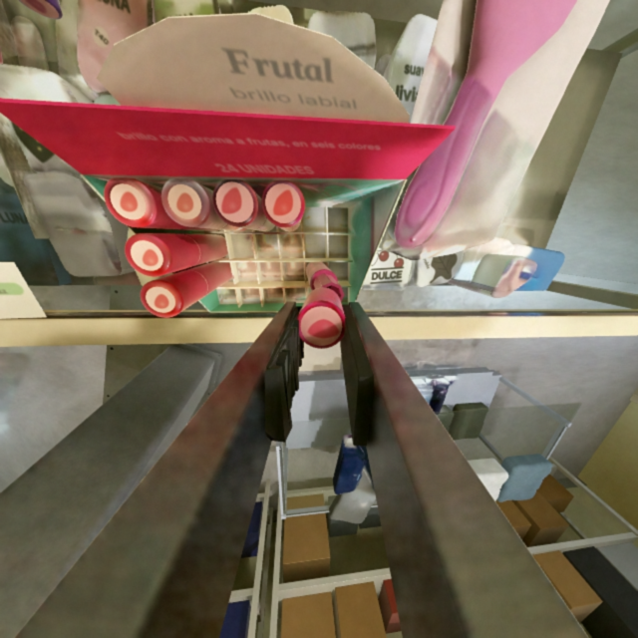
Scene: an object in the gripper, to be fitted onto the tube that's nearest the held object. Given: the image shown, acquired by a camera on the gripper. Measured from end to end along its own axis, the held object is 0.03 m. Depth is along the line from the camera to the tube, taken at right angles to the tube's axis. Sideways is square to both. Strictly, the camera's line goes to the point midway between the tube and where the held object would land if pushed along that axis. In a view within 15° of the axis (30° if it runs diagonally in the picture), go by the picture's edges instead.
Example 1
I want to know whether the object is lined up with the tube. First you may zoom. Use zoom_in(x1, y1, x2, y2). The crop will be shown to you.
zoom_in(260, 250, 360, 350)
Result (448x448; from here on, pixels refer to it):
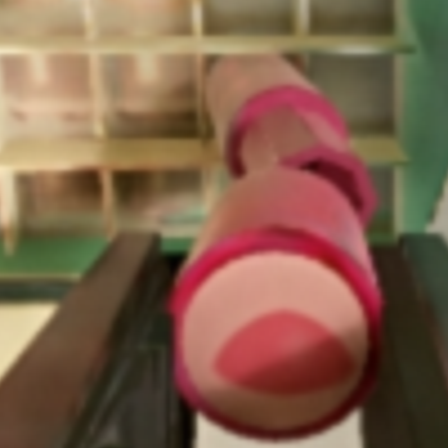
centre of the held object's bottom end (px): (281, 248)
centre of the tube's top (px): (319, 203)
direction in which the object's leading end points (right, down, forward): [0.03, -0.29, 0.96]
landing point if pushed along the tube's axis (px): (276, 236)
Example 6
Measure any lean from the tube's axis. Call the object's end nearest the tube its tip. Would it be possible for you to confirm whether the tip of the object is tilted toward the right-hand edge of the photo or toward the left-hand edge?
It is tilted toward the right-hand edge.
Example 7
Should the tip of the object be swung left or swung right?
It should be swung left.
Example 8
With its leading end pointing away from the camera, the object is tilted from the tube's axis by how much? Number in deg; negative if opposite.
7
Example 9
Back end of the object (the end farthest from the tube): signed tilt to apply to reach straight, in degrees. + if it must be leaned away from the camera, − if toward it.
7°
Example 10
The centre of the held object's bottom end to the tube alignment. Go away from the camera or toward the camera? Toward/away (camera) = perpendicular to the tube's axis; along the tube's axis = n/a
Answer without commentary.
toward
